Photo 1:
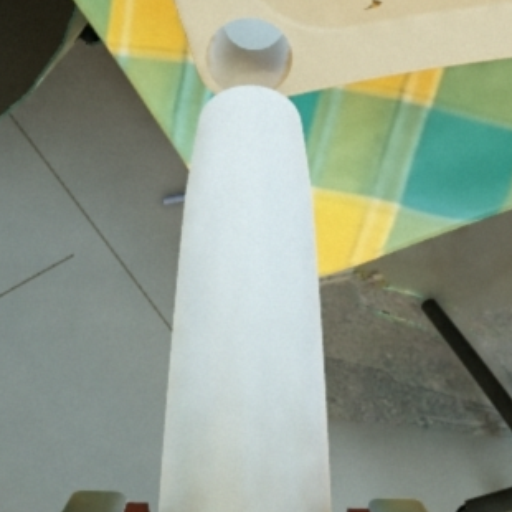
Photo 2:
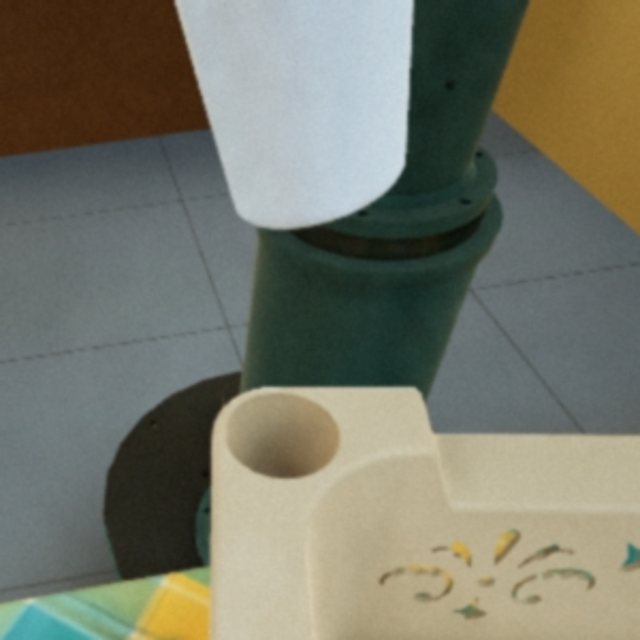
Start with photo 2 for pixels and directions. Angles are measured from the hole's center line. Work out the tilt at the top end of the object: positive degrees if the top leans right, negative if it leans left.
-16°
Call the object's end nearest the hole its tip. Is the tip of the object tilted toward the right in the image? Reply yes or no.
yes
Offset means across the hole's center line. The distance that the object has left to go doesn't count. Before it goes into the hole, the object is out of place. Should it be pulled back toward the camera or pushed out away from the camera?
Pushed out
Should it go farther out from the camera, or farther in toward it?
Farther out from the camera, 1.6 mm.
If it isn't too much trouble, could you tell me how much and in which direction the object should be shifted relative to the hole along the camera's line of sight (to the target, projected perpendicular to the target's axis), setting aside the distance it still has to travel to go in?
1.6 mm away from the camera
